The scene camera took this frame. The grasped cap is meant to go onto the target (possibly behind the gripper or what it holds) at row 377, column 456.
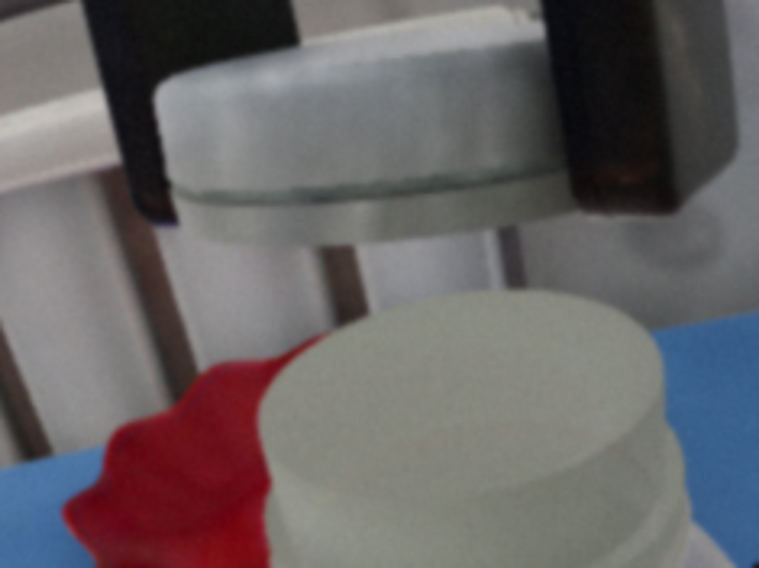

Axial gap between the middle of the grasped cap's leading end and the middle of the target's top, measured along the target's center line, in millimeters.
15.8 mm

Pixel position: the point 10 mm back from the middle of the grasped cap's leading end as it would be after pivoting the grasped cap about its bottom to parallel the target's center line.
(388, 68)

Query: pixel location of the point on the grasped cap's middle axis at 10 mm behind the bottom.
(396, 65)

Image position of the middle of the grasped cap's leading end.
(412, 182)

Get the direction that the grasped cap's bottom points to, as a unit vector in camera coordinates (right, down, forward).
[0.16, 0.87, 0.47]

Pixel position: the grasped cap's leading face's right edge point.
(643, 160)

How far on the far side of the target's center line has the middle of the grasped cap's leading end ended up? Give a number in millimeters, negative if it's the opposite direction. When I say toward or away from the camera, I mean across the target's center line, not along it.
5.9

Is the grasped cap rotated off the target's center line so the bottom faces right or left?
left

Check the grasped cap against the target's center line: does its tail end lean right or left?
right

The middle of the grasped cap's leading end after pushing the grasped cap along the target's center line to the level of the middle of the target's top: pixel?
(445, 347)

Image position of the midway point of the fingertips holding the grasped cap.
(427, 205)

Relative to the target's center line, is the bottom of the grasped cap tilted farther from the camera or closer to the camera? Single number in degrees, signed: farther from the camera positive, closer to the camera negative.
-6

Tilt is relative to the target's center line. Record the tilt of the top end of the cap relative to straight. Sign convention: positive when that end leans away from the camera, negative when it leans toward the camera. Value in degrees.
6°

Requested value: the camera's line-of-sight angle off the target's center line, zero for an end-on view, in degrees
62°
